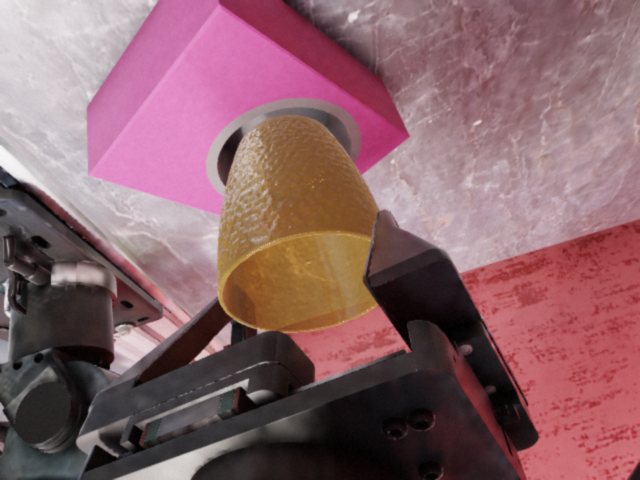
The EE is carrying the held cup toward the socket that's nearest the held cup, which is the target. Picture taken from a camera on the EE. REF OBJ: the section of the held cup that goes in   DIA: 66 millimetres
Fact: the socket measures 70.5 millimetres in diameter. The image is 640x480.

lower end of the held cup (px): (286, 155)
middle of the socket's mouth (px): (286, 160)
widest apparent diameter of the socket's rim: 137 px
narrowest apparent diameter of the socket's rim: 90 px
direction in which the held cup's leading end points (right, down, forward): [-0.16, -0.78, 0.60]
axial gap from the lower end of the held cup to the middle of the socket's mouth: 3.6 mm
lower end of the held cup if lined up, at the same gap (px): (287, 165)
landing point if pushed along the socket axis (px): (285, 149)
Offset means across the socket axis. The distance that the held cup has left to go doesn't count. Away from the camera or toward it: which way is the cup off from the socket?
toward
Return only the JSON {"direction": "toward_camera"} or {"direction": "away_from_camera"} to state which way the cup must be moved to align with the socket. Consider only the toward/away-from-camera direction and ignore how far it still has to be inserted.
{"direction": "away_from_camera"}
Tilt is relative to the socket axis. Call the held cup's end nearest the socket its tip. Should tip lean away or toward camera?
toward
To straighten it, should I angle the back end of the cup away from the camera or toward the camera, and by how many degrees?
Away from the camera, 7 degrees
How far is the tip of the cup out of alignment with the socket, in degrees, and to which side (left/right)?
5 degrees, right
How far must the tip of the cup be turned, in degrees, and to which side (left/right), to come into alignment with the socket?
5 degrees, left
